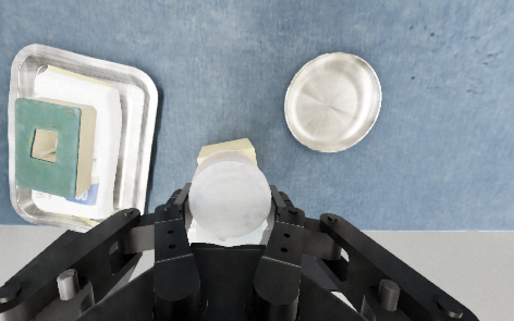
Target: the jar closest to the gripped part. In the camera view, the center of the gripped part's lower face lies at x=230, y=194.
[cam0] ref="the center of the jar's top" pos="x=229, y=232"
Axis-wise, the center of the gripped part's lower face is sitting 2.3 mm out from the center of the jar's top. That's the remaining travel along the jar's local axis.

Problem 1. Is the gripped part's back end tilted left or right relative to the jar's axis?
left
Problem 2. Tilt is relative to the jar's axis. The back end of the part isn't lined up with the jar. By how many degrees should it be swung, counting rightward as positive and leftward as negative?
+3°
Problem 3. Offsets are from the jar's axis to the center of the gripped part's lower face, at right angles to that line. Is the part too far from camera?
No
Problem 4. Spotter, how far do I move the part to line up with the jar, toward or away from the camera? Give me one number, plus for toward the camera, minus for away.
-30.0 mm
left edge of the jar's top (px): x=195, y=235
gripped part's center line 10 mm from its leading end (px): x=229, y=201
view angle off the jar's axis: 35°
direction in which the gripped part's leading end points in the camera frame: [0.01, -0.22, 0.97]
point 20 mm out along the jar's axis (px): x=230, y=252
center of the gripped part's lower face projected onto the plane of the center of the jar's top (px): x=229, y=193
